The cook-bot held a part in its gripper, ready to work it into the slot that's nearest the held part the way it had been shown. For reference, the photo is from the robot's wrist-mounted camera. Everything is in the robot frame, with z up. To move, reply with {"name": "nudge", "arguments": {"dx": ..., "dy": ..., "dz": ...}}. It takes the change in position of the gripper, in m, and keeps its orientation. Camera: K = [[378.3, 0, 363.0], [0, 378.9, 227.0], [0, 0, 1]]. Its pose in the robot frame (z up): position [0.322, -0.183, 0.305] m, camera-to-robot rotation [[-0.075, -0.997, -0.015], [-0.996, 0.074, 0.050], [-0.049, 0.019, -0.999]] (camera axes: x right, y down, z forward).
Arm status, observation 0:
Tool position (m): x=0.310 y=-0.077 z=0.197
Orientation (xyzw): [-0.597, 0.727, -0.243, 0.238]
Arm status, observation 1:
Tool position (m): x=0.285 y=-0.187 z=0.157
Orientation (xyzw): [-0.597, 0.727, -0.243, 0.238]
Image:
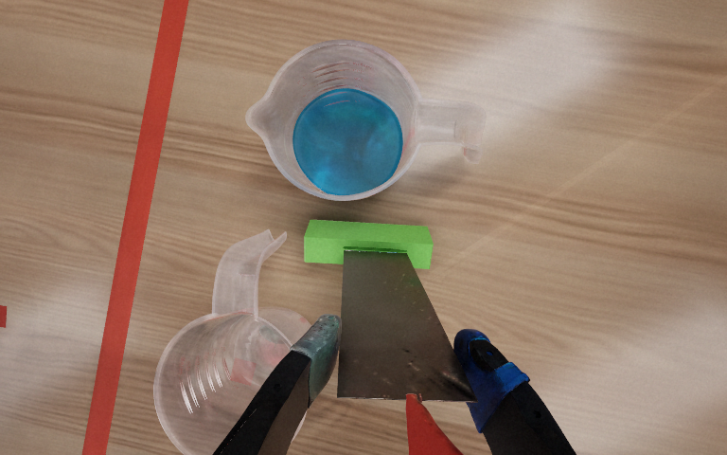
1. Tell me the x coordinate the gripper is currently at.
0.285
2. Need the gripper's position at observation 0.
x=0.310 y=-0.077 z=0.197
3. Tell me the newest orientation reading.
[-0.597, 0.727, -0.243, 0.238]
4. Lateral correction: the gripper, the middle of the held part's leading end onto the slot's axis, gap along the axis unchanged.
{"name": "nudge", "arguments": {"dx": 0.000, "dy": 0.000, "dz": 0.000}}
